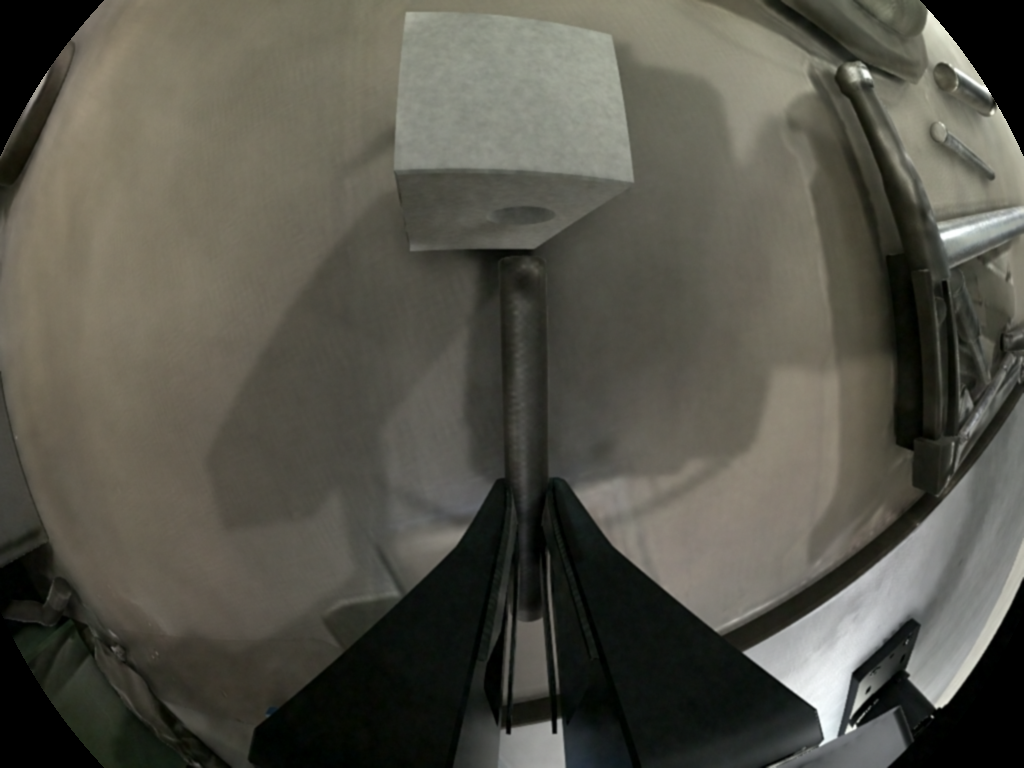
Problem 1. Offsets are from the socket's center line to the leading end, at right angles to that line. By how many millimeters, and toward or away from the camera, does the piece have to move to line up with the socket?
4.3 mm toward the camera.
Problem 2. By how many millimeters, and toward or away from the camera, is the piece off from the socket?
4.3 mm away from the camera.
